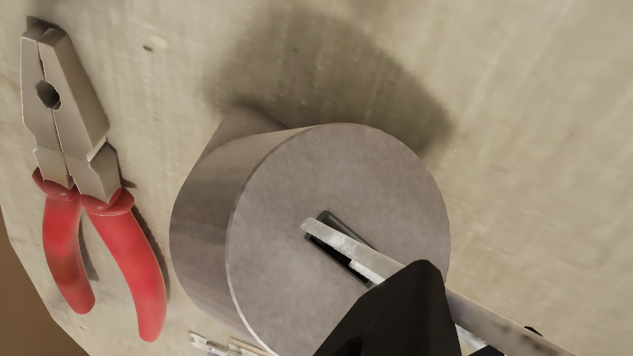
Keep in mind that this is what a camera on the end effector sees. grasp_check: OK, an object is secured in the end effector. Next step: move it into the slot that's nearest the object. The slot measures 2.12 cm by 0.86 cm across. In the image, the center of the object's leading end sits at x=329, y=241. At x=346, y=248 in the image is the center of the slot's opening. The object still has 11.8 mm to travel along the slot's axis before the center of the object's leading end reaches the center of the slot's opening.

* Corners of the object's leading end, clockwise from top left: x=309, y=215, x=358, y=255, x=349, y=266, x=300, y=227
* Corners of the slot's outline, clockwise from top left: x=326, y=212, x=383, y=257, x=366, y=284, x=308, y=239
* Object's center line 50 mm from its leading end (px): x=394, y=280
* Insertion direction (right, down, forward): [-0.42, 0.00, 0.91]
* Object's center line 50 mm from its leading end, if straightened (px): x=446, y=262
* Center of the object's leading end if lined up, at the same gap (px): x=368, y=252
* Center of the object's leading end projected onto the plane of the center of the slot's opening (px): x=309, y=237
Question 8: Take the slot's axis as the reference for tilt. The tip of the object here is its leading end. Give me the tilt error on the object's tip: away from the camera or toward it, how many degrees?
Away from the camera, 11.1°
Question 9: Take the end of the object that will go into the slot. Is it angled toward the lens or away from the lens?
Away from the lens
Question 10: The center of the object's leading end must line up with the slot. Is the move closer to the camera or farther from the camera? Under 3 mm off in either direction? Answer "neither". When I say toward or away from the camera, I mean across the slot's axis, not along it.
Farther
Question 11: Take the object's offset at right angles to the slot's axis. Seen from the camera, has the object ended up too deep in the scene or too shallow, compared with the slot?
Too shallow
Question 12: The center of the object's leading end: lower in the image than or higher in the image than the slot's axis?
Higher
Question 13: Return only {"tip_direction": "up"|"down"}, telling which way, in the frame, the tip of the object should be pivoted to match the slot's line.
{"tip_direction": "down"}
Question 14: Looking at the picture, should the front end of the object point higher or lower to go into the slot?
lower
